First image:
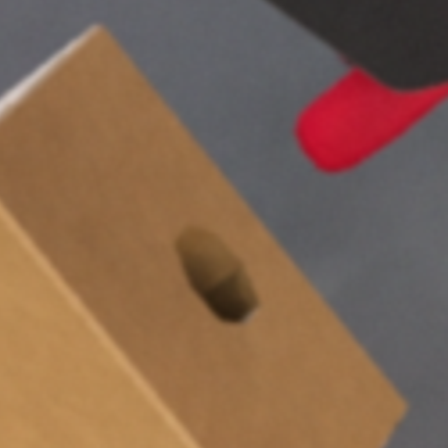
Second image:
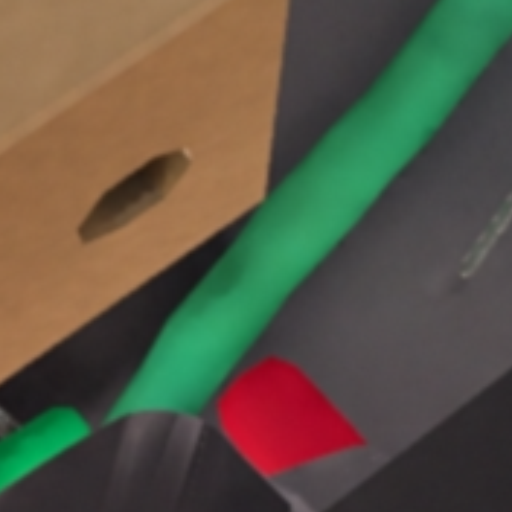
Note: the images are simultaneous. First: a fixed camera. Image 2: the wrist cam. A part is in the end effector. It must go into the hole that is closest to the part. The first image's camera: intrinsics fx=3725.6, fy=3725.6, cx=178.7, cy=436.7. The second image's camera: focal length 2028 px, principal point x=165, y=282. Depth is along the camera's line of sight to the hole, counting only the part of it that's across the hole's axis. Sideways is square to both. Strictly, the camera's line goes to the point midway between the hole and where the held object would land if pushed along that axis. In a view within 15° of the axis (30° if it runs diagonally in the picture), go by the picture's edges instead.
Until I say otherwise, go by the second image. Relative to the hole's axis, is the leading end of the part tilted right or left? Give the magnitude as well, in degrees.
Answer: left, 1°
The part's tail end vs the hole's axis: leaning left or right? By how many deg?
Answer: right, 1°
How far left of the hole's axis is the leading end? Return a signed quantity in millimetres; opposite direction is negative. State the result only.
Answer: 1.6
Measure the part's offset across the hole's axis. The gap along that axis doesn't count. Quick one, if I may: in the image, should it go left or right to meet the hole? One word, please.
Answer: right
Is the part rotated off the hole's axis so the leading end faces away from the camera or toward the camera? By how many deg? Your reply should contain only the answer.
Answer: toward, 2°
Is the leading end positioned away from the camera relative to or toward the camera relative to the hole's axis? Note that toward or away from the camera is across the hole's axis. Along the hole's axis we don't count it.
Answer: toward
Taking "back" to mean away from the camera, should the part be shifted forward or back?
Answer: back
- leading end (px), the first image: x=309, y=150
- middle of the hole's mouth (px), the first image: x=217, y=276
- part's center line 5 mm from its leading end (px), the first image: x=359, y=117
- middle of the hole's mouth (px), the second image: x=134, y=196
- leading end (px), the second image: x=240, y=375
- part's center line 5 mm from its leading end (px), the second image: x=291, y=439
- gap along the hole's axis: 14.4 mm
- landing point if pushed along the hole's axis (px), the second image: x=102, y=195
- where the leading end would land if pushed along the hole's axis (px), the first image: x=175, y=247
